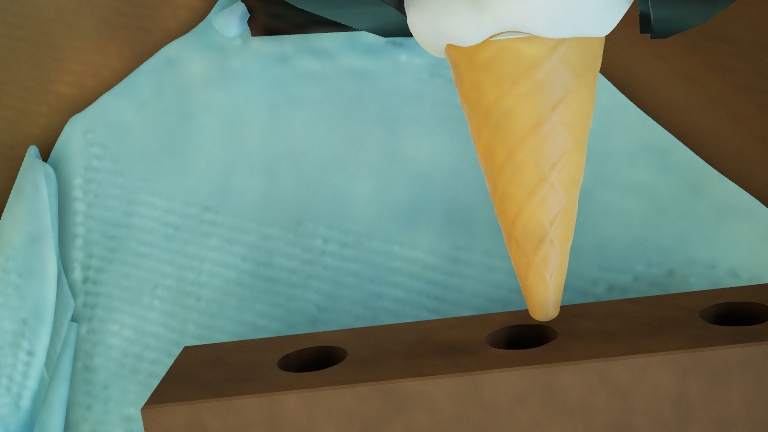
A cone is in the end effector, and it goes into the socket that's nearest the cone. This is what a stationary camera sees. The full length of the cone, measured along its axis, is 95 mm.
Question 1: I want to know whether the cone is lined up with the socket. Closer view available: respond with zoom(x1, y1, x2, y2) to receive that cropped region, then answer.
zoom(400, 122, 710, 432)
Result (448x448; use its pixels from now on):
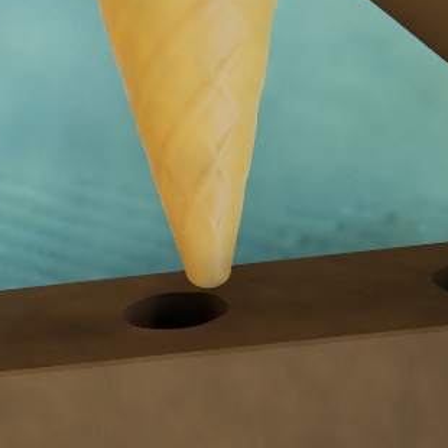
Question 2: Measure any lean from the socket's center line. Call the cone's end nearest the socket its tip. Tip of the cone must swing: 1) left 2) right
2
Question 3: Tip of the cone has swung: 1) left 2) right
1
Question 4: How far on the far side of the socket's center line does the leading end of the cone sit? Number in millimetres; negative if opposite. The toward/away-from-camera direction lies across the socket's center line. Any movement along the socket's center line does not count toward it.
-2.0
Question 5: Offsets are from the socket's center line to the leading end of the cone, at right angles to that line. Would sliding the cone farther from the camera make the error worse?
No
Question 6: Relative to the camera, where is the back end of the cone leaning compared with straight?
Away from the camera
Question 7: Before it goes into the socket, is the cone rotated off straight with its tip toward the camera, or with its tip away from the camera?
It's rotated with its tip toward the camera.
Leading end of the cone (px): [209, 286]
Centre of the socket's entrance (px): [175, 310]
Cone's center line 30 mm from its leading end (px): [192, 61]
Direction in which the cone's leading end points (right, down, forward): [0.10, 0.98, 0.15]
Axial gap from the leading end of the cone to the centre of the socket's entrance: 3.5 mm
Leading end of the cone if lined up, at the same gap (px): [172, 285]
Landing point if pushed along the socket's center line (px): [212, 312]
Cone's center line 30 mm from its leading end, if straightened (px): [186, 64]
